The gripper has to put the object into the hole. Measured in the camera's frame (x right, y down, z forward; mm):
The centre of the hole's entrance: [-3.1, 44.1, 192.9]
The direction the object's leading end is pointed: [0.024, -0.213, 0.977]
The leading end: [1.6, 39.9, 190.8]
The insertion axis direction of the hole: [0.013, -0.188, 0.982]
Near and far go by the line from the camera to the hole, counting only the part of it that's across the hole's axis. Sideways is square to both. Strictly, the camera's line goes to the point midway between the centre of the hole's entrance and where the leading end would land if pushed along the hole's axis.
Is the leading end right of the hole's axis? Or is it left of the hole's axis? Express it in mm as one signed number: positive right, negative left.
4.5
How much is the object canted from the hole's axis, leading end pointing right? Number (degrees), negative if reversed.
0.6
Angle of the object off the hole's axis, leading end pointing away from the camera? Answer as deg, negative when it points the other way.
-1.5
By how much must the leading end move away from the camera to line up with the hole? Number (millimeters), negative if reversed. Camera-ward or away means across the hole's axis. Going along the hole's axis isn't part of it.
4.6
